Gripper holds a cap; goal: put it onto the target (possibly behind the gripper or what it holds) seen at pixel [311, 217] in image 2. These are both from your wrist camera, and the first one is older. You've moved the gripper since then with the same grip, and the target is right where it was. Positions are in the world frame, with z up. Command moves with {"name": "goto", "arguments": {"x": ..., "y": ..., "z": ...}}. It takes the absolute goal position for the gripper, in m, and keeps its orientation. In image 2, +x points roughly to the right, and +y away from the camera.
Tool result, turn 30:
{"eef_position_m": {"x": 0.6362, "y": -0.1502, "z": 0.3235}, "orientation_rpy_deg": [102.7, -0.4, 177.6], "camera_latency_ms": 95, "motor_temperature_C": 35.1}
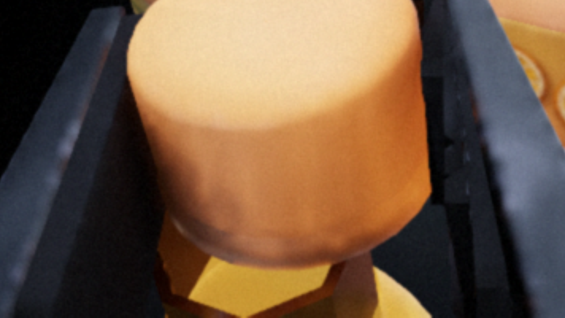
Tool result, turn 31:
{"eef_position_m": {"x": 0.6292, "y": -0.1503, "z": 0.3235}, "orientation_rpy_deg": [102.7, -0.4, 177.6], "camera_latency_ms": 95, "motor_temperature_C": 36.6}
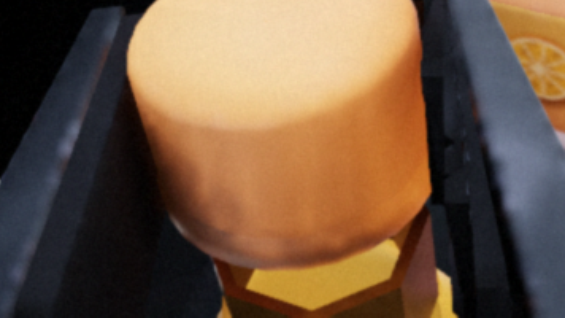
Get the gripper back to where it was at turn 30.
{"name": "goto", "arguments": {"x": 0.6362, "y": -0.1502, "z": 0.3235}}
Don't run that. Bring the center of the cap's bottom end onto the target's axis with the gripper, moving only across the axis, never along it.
{"name": "goto", "arguments": {"x": 0.6297, "y": -0.1538, "z": 0.3235}}
